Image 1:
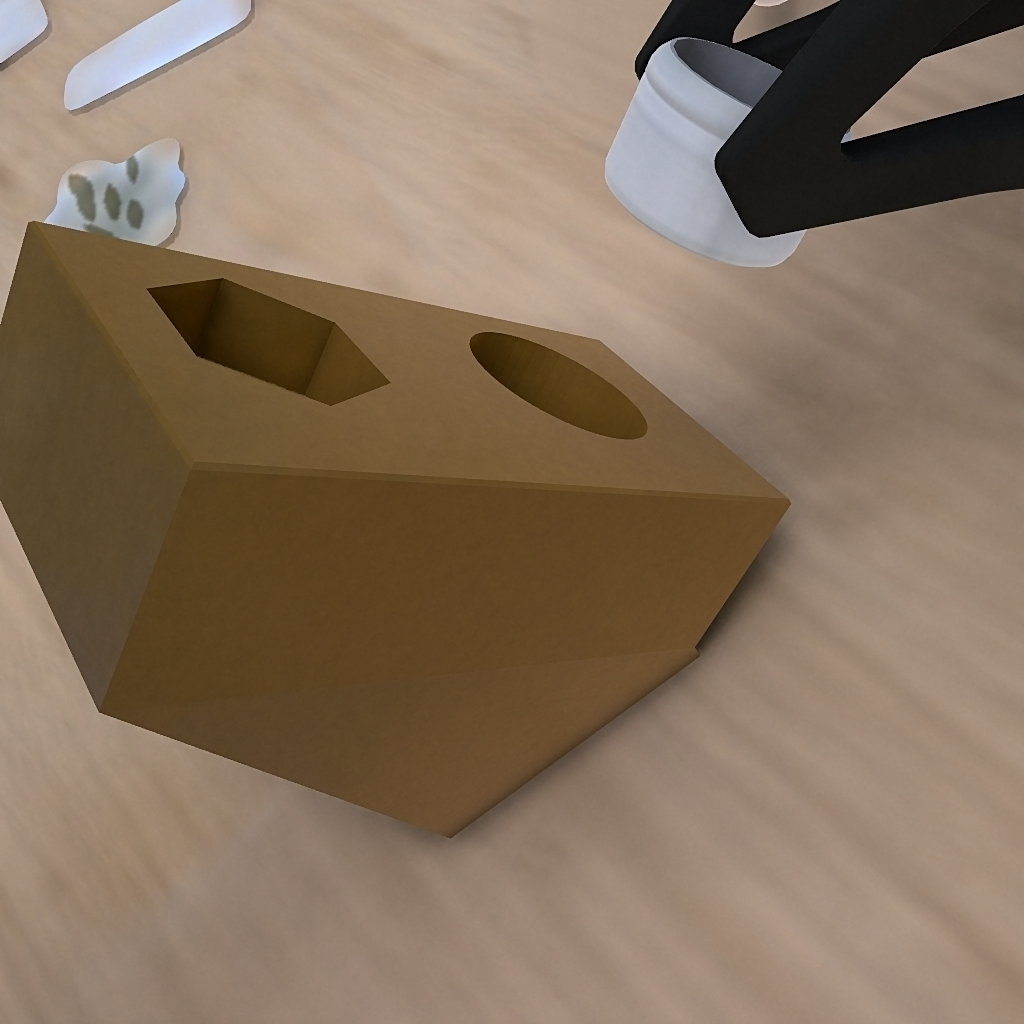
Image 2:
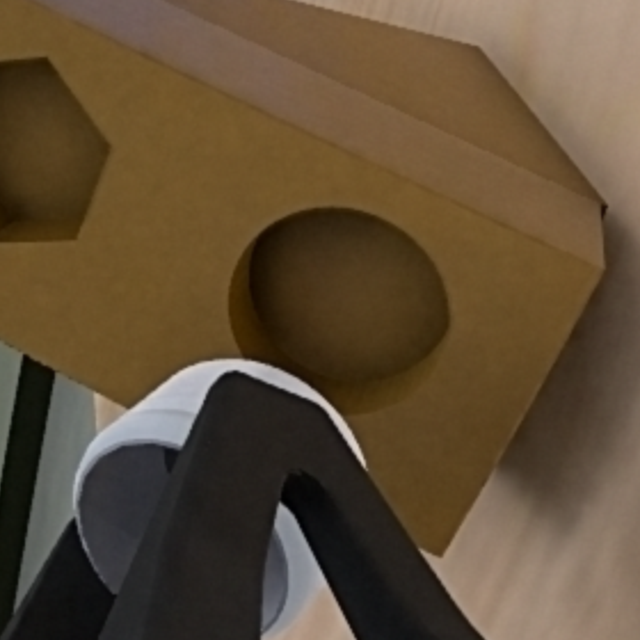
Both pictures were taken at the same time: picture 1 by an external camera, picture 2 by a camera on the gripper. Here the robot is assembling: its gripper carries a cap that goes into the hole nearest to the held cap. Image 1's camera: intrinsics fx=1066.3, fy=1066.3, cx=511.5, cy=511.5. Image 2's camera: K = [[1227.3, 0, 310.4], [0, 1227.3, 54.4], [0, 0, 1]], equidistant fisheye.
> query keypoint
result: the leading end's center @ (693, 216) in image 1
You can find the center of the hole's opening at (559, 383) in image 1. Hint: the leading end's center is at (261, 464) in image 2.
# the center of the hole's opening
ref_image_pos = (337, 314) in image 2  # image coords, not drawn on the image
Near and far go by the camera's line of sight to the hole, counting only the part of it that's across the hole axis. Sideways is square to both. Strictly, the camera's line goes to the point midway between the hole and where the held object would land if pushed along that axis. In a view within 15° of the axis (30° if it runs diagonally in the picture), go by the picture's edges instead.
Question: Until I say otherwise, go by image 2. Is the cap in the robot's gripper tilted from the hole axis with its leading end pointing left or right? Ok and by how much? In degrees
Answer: 11° right
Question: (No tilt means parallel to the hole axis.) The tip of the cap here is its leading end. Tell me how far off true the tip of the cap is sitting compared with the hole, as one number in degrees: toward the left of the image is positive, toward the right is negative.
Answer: -11°
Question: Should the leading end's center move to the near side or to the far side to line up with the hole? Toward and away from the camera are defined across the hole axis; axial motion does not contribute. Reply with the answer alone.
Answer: Near side
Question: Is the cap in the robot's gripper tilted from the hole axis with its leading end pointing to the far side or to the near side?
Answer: Near side
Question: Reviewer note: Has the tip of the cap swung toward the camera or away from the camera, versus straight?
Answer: The tip has swung 7° toward the camera.
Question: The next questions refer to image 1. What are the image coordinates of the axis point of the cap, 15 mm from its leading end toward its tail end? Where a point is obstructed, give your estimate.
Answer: (739, 127)
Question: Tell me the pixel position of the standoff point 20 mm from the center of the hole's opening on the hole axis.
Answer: (613, 282)
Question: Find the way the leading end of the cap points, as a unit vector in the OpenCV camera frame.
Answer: [-0.35, 0.72, 0.61]
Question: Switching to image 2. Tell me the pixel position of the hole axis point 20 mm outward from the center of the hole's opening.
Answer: (310, 366)
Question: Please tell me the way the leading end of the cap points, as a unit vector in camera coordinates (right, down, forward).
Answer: [0.42, -0.18, 0.89]
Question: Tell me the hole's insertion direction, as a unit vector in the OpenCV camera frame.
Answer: [0.20, -0.17, 0.96]
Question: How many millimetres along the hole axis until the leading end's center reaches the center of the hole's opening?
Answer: 36.0 mm
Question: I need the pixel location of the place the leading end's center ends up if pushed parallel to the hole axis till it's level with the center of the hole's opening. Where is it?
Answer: (316, 357)
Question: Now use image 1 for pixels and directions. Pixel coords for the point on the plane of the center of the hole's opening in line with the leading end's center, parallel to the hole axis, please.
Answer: (587, 409)
